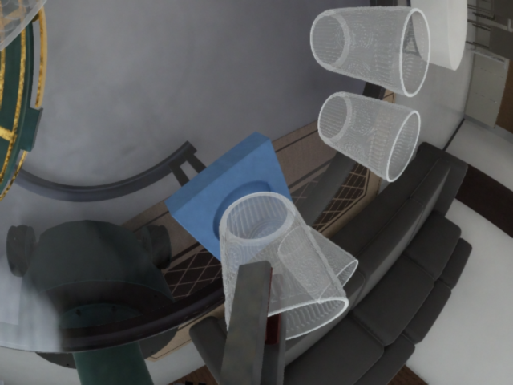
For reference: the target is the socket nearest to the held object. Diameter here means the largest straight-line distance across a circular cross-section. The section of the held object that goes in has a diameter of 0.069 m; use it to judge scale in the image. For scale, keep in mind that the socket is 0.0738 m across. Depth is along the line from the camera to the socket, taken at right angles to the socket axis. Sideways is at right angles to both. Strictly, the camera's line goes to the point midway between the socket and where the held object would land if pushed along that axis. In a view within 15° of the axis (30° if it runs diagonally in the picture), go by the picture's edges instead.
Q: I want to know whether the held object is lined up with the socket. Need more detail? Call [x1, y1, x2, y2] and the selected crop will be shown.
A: [160, 80, 430, 350]
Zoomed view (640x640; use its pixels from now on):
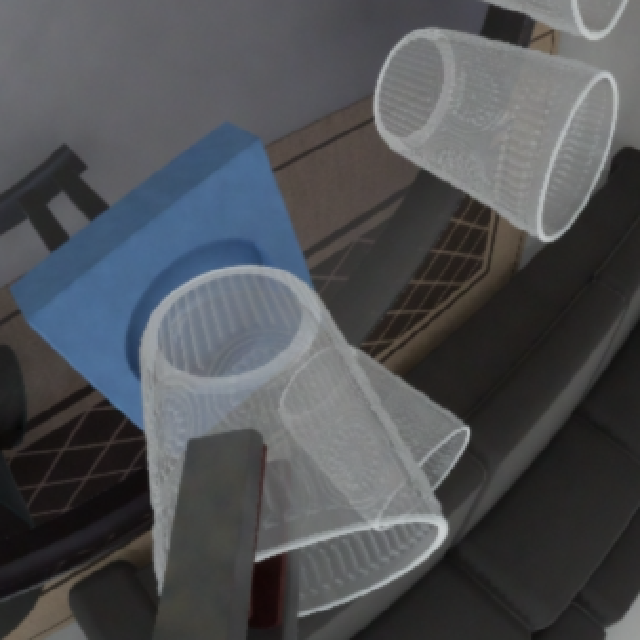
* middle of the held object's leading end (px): (231, 330)
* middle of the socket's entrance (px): (207, 320)
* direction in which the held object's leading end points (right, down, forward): [-0.22, -0.63, 0.74]
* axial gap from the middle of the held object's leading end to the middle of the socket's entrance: 20.5 mm
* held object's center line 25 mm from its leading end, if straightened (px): (273, 370)
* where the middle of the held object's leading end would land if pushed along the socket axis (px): (201, 301)

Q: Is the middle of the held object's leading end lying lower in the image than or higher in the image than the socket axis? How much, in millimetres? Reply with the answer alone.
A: higher, 3.7 mm

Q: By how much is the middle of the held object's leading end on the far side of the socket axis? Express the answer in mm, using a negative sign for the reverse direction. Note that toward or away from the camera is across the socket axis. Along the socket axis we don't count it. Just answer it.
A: -10.8

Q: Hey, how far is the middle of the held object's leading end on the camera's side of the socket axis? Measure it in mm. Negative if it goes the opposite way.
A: +10.8

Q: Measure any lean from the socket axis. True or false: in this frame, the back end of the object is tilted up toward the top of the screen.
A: False

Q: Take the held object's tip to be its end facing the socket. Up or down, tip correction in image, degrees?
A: Down 21°

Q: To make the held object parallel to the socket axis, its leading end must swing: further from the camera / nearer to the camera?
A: nearer
